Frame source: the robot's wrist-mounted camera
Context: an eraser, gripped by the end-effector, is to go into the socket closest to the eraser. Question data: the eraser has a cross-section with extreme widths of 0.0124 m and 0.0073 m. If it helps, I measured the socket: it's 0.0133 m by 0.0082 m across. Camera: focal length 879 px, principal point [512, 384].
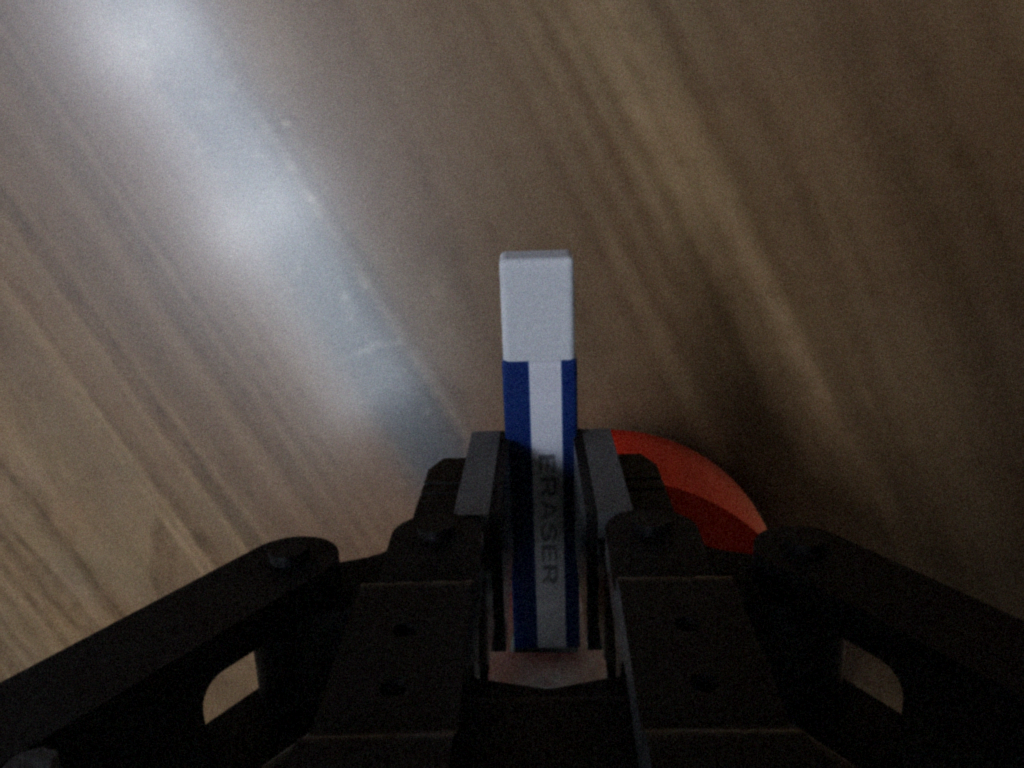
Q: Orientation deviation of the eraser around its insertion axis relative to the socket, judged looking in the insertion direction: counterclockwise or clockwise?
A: counterclockwise
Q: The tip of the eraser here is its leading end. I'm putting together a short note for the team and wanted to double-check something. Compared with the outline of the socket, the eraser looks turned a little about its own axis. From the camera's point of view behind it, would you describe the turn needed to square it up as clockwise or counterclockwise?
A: Clockwise
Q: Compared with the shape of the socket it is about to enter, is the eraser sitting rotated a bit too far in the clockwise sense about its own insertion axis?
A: No
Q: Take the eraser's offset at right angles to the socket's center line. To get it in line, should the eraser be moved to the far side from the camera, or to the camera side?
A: To the far side from the camera, 4.1 mm.
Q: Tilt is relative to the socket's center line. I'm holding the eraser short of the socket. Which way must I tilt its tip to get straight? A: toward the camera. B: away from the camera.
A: A
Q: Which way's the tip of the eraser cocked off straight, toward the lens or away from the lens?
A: Away
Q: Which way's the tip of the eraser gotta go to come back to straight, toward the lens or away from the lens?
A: Toward
